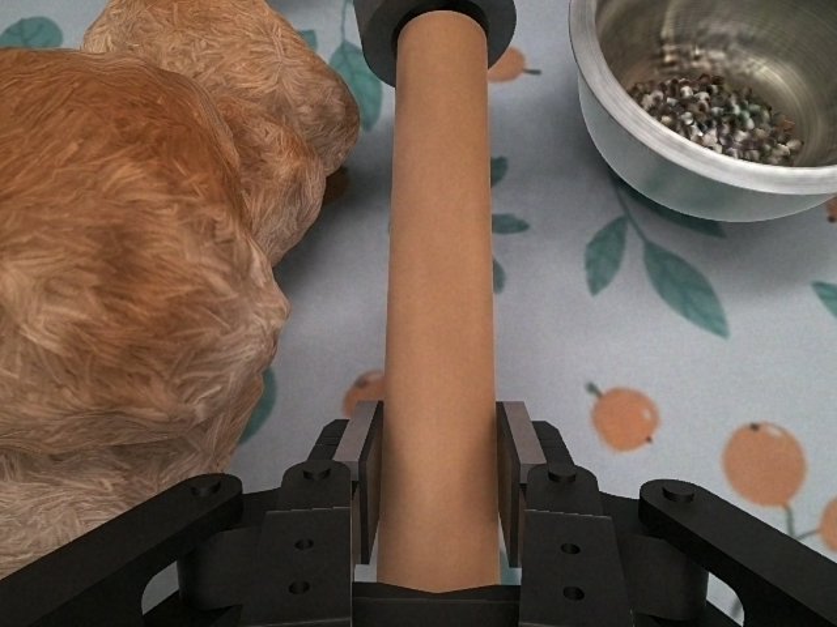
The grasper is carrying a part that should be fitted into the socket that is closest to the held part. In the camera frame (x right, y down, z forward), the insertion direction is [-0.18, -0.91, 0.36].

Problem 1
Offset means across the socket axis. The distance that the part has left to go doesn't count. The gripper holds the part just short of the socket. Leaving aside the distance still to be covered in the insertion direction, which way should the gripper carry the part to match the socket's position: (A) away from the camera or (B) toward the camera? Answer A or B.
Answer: A

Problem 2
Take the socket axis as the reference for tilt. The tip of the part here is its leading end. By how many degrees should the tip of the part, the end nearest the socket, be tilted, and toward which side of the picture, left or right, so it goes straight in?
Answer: 11° to the left

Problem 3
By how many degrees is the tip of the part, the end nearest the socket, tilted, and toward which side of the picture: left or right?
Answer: 11° to the right

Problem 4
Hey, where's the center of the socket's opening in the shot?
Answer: (439, 38)

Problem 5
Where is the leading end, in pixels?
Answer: (442, 43)

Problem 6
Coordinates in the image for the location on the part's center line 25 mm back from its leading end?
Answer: (441, 110)

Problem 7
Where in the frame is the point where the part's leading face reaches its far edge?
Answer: (449, 74)

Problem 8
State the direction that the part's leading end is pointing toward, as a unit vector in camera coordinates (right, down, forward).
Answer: [0.02, -0.93, 0.36]

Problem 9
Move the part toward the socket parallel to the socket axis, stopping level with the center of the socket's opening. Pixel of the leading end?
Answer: (439, 32)

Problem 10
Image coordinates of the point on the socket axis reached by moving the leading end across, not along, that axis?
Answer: (442, 50)
